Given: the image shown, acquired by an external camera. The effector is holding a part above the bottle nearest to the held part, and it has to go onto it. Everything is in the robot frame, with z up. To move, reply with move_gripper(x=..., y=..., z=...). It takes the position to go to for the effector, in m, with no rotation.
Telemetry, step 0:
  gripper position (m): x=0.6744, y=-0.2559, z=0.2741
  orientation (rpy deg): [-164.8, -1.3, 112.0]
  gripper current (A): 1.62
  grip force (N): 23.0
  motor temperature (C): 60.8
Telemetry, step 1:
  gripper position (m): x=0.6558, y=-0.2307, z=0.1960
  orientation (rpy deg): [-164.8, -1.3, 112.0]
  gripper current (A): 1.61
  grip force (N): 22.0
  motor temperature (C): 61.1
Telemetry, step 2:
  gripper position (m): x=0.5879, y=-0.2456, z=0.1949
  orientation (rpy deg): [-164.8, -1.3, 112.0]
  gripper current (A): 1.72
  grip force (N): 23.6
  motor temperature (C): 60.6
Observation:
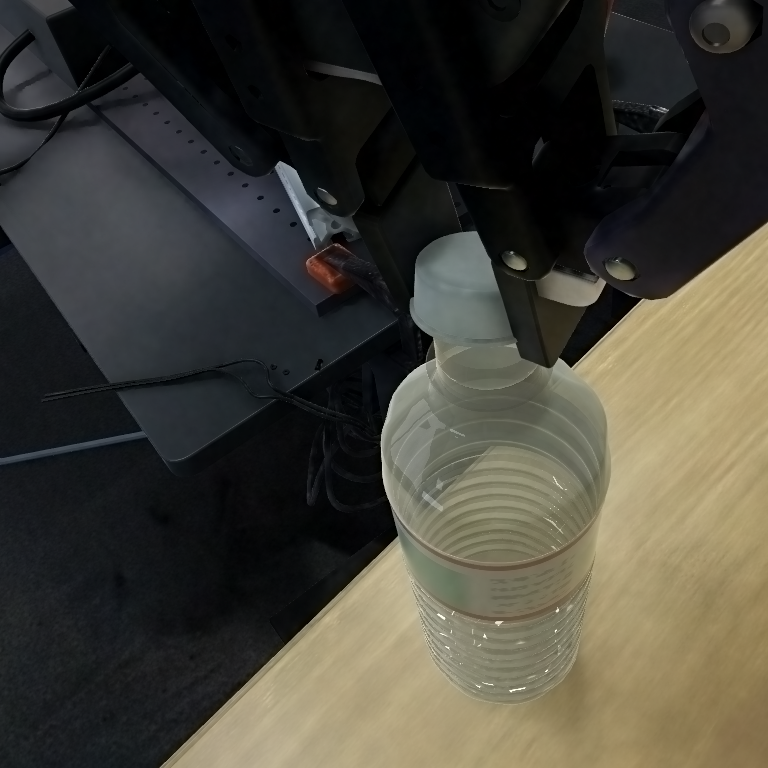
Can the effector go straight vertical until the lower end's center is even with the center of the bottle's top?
move_gripper(x=0.5879, y=-0.2456, z=0.1793)
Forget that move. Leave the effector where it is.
move_gripper(x=0.5879, y=-0.2456, z=0.1949)
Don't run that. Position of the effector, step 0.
x=0.6744, y=-0.2559, z=0.2741
